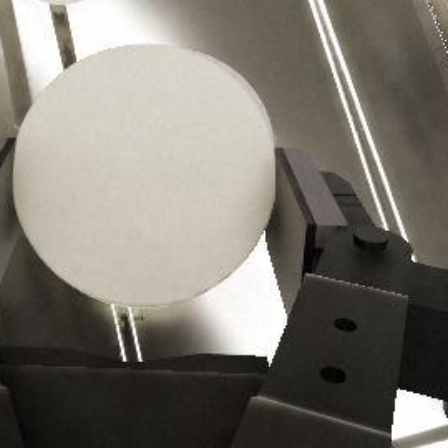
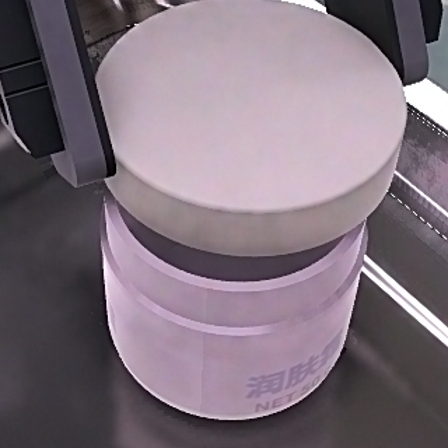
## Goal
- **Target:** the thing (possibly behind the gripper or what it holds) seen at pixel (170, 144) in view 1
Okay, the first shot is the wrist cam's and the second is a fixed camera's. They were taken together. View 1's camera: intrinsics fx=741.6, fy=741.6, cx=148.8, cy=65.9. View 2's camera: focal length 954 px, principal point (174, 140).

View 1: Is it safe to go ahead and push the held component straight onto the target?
Not yet. Move the held component 5.6 mm right and 7.5 mm up in the image. Then push it straight on.
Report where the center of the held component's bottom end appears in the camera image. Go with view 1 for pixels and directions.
(144, 177)
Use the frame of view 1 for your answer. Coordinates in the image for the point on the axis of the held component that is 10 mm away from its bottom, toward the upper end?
(144, 168)
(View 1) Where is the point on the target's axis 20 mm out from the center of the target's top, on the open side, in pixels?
(173, 119)
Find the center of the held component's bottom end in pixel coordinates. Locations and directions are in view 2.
(245, 138)
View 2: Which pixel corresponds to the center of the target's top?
(235, 181)
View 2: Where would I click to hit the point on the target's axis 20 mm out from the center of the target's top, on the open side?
(241, 96)
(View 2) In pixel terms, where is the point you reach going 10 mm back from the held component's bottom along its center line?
(248, 96)
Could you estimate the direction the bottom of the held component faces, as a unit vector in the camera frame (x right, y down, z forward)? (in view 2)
[0.00, 0.70, 0.71]
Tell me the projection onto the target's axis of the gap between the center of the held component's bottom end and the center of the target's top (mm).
1.2
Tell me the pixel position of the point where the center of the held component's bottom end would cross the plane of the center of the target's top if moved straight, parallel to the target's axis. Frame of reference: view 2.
(244, 142)
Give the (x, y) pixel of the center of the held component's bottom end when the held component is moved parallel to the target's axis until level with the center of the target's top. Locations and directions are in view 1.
(144, 179)
